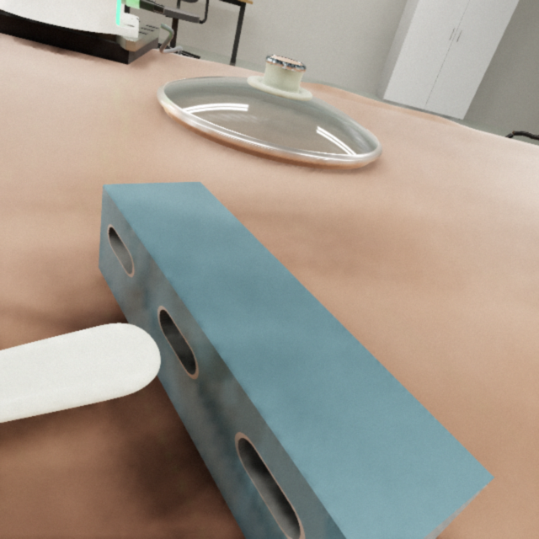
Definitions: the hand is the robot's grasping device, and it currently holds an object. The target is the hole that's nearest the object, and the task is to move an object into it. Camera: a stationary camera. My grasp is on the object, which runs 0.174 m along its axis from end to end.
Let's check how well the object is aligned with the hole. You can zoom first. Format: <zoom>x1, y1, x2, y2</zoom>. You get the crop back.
<zoom>0, 200, 300, 500</zoom>
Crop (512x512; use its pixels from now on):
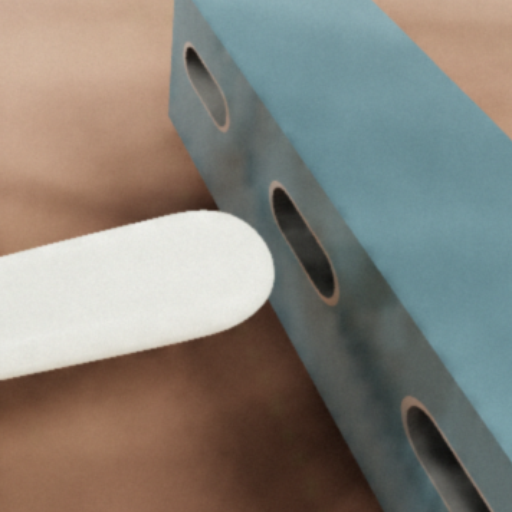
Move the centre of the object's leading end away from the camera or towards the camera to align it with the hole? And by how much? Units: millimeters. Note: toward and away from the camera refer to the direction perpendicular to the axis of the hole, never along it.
5 mm away
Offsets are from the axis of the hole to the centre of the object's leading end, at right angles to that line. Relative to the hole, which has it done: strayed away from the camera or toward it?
toward
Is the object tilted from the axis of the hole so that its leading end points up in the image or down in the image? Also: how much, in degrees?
2 degrees down
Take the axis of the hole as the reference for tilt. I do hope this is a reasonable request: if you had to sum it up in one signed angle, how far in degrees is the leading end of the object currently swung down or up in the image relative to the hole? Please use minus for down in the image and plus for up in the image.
-2°
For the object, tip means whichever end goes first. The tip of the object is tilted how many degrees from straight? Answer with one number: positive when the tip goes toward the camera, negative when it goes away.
+4°
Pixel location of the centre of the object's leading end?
(268, 252)
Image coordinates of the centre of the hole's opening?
(301, 240)
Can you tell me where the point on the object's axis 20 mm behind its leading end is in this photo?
(140, 282)
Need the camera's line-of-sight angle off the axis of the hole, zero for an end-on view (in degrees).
68
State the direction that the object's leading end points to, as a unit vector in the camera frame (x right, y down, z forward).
[0.84, -0.13, 0.53]
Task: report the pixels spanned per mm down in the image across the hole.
5.7
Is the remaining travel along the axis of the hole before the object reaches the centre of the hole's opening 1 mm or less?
no
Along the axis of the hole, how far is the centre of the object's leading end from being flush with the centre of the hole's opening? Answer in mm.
8 mm
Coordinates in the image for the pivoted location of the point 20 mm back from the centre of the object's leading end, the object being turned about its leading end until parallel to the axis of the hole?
(142, 285)
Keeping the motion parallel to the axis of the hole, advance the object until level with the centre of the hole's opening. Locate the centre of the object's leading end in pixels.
(312, 241)
